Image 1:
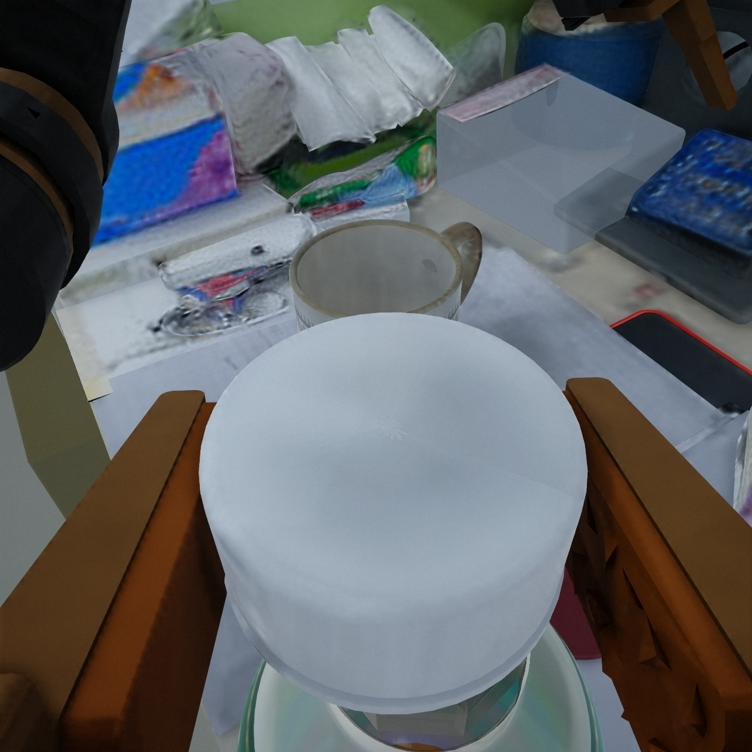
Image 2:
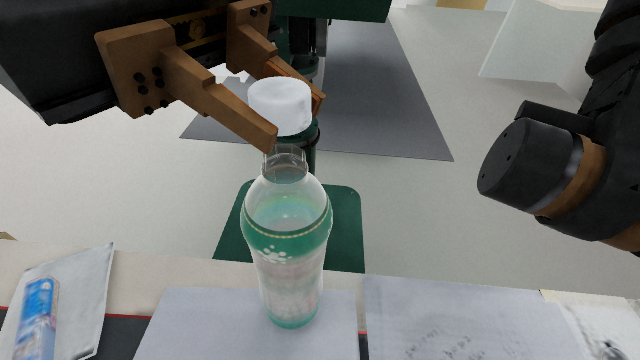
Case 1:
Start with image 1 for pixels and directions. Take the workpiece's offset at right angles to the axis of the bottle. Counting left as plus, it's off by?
3.3 mm
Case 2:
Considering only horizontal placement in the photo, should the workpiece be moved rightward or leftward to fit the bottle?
It should be moved rightward.
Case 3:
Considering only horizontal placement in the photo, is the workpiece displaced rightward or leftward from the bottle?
It's displaced leftward.
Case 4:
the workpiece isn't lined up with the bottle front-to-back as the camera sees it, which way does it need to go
back, away from the camera
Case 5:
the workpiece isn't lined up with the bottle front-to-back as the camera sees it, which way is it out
forward, toward the camera
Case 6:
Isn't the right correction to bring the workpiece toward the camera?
No
